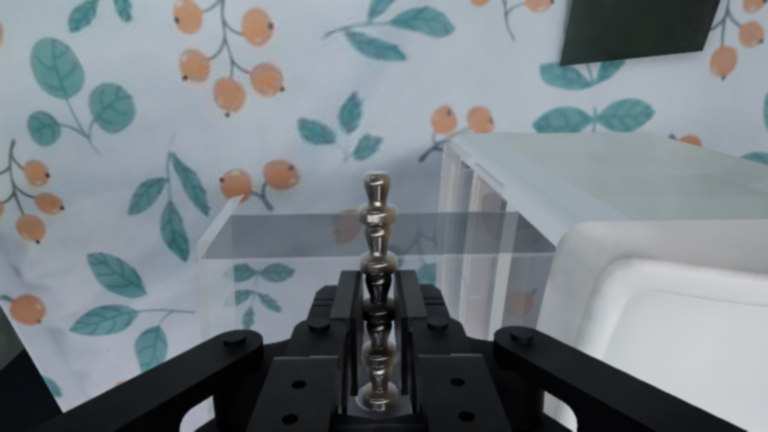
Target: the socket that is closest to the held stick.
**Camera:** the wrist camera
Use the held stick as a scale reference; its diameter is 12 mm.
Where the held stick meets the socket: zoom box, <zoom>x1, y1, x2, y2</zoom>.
<zoom>270, 252, 450, 432</zoom>
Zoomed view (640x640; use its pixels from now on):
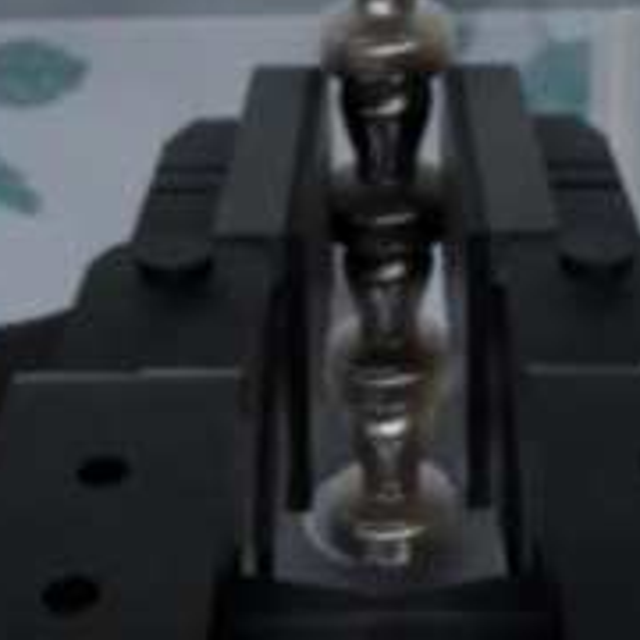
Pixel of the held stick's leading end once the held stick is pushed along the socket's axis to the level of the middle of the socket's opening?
(391, 552)
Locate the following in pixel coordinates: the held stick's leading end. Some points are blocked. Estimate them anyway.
(391, 537)
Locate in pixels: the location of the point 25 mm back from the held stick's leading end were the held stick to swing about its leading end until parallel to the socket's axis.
(389, 310)
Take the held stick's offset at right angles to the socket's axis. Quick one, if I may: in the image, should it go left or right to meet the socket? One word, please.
left
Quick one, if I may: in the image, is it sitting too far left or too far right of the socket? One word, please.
right
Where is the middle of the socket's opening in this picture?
(375, 515)
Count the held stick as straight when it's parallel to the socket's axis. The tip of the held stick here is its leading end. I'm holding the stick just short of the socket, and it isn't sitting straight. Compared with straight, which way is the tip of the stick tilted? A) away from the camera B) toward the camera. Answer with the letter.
B
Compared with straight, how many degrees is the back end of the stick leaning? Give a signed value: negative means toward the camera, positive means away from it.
+5°
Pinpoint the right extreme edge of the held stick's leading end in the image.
(454, 535)
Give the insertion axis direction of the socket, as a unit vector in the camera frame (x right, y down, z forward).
[0.01, 0.94, 0.33]
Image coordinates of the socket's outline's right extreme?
(440, 514)
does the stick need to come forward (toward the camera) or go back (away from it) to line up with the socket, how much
back, 5.2 mm
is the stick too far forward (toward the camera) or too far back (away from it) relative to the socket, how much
too far forward, 5.2 mm
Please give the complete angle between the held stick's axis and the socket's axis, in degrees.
5
